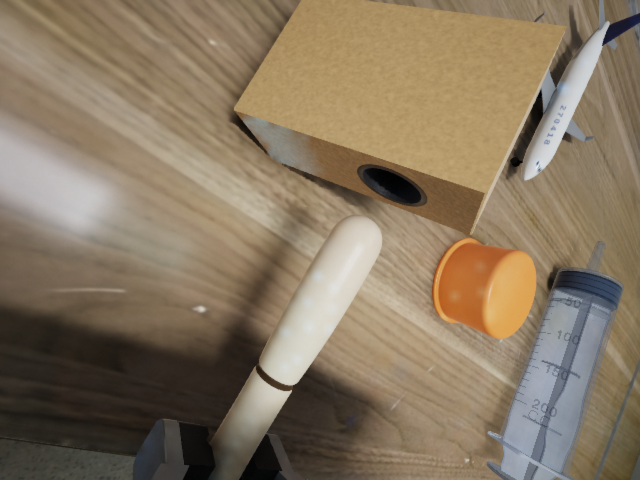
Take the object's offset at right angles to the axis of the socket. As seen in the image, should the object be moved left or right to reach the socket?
Right

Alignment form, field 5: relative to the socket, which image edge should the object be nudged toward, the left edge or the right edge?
Right edge

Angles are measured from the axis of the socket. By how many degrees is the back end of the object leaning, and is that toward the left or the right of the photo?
3°, toward the left.

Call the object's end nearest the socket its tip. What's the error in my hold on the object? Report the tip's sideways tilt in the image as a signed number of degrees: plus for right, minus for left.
3°

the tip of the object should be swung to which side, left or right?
left

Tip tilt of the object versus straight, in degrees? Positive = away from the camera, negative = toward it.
-8°

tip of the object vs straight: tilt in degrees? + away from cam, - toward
-8°

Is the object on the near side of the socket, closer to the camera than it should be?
Yes

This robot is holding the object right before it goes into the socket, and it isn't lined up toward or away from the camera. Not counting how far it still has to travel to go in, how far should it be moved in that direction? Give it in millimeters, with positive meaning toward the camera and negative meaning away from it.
-6 mm
